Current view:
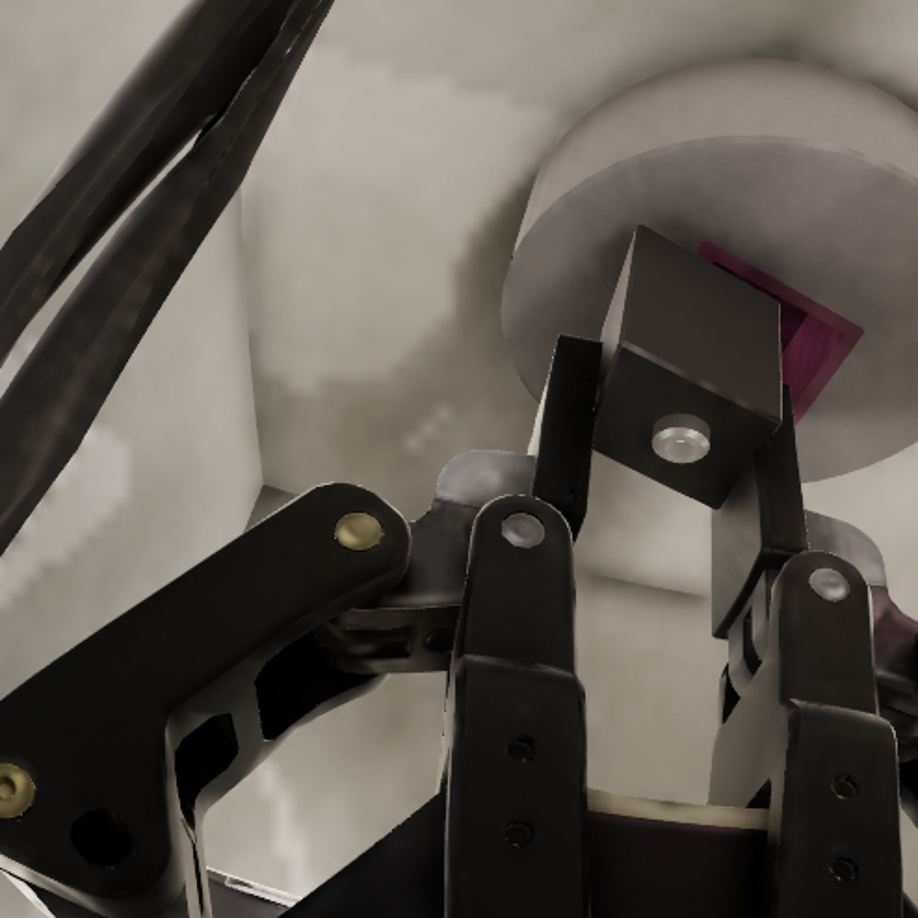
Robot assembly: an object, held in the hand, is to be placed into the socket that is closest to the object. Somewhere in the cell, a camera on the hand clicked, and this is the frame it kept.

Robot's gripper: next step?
Shift the object 11.2 mm right and 11.9 mm away from the camera. Then guide it straight in.
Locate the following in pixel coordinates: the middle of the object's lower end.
[684, 315]
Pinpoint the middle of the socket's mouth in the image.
[750, 348]
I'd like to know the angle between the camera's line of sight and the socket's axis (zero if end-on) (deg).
47
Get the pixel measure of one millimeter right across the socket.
5.8
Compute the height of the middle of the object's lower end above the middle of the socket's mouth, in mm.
4.2
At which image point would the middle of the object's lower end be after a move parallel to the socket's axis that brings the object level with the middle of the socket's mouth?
[686, 296]
